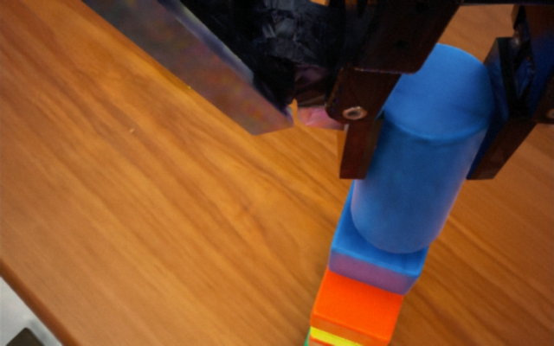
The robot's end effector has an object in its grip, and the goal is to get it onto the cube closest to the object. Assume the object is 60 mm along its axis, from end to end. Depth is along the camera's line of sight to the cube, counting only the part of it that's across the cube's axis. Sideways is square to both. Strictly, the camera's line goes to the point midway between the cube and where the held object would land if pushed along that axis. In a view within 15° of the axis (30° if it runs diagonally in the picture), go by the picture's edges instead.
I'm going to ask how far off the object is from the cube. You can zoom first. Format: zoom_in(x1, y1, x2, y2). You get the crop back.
zoom_in(210, 10, 490, 290)
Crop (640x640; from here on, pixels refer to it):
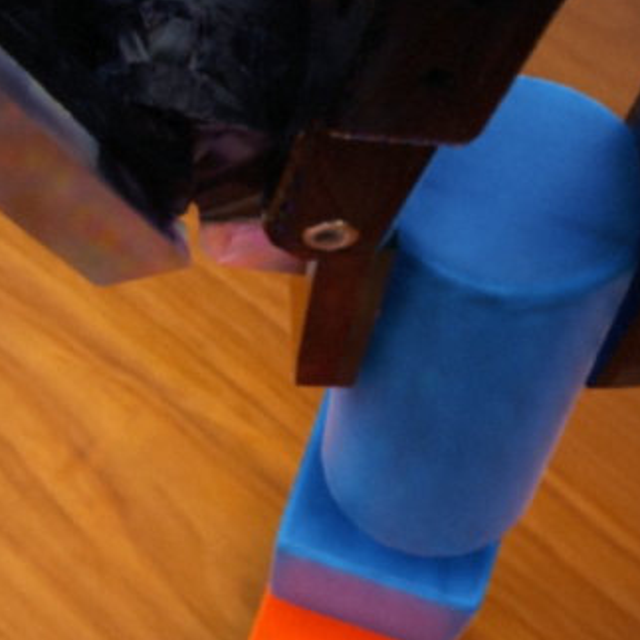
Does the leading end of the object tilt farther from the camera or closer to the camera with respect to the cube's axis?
Closer
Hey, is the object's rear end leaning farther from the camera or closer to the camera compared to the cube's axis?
Farther
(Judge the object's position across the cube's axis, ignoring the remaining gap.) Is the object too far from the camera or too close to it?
Too far from the camera, by 3.2 mm.
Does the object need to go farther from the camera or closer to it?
Closer to the camera, by 3.2 mm.
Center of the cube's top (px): [405, 483]
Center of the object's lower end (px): [428, 459]
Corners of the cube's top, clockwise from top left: [334, 360], [535, 423], [482, 615], [272, 544]
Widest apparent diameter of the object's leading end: 217 px
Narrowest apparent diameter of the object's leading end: 188 px
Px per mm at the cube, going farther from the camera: 6.7
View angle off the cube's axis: 20 deg
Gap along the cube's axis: 0.0037 m
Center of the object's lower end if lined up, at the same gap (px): [409, 474]
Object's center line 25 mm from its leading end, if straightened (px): [457, 393]
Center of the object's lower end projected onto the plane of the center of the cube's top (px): [424, 468]
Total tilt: 9 deg
